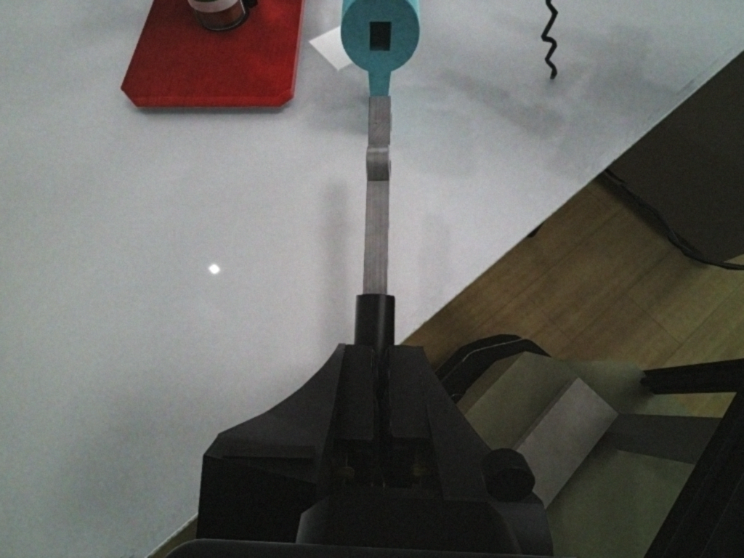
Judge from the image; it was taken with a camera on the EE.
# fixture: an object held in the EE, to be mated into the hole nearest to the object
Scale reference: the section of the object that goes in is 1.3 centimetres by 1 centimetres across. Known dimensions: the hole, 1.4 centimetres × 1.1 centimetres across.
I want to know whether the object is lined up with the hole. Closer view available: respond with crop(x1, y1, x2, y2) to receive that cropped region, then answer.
crop(260, 0, 520, 260)
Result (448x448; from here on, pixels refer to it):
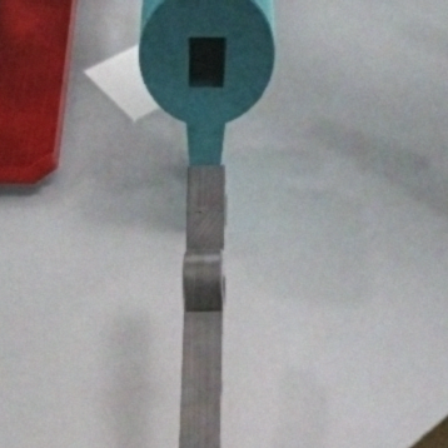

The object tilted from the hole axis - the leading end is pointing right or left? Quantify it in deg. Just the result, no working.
right, 1°

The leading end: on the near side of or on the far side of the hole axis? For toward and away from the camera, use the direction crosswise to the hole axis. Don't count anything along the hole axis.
far side

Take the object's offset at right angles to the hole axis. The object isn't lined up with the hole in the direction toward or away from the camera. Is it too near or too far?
Too far

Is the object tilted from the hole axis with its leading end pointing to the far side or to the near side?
near side

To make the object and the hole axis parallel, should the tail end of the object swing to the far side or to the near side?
near side

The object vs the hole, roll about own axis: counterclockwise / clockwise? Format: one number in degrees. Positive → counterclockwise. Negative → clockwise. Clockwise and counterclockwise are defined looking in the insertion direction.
6

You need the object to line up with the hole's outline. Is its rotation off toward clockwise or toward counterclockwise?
It's off toward counterclockwise.

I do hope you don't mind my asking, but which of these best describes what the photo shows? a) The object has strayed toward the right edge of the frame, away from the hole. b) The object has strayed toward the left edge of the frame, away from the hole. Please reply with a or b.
a
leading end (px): (208, 182)
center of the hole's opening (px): (206, 63)
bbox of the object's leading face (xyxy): [187, 163, 227, 199]
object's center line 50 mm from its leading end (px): (203, 347)
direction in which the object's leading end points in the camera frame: [0.03, -0.98, 0.21]
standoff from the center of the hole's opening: 40.9 mm
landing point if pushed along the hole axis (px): (209, 82)
